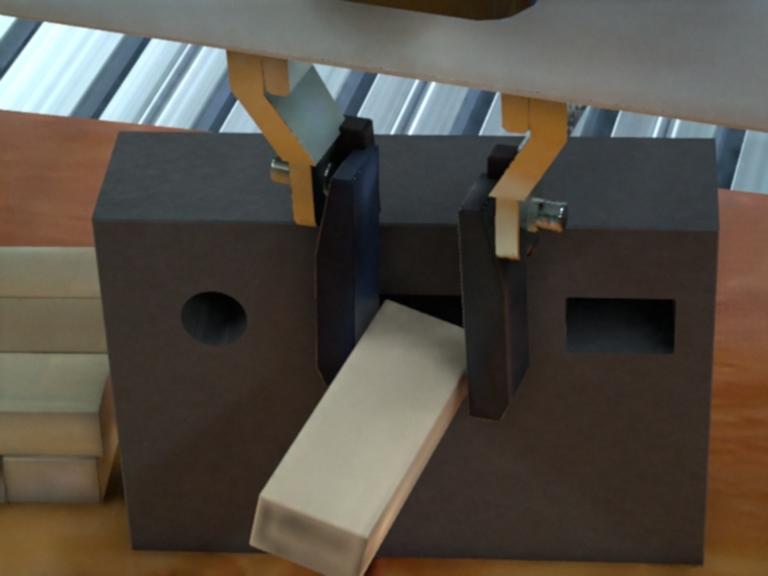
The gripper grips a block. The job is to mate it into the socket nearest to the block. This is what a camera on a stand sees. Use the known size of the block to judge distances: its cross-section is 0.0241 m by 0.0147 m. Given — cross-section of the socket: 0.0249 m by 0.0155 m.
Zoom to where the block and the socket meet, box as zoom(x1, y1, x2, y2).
zoom(220, 126, 670, 576)
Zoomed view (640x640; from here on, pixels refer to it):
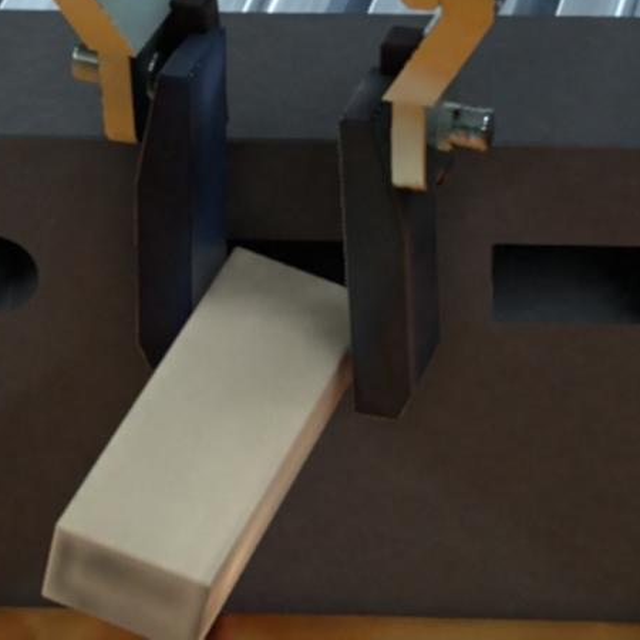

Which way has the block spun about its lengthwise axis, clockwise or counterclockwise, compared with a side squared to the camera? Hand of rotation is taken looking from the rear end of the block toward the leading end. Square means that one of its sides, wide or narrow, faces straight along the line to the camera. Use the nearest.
counterclockwise

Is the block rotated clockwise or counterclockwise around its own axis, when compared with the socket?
clockwise

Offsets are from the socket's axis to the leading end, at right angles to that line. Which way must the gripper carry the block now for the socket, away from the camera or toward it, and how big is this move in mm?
Away from the camera, 1 mm.

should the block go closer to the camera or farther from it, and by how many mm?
farther from the camera, 1 mm

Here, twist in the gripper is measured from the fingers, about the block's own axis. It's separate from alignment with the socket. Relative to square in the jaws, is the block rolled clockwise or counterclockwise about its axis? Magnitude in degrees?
clockwise, 14°

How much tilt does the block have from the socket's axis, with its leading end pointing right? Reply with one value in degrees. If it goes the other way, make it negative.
+15

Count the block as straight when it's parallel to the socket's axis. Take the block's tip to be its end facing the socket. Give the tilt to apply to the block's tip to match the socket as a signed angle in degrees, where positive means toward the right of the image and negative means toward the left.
-15°
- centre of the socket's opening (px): (278, 279)
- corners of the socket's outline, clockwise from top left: (199, 238), (354, 241), (356, 319), (203, 316)
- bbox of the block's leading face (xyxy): [219, 244, 377, 368]
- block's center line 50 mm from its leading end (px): (186, 489)
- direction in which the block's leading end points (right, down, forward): [0.34, -0.53, 0.78]
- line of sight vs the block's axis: 39°
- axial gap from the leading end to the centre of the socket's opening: 8 mm
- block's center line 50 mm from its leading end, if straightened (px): (275, 505)
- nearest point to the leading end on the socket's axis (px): (274, 310)
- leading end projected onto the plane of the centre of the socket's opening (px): (301, 275)
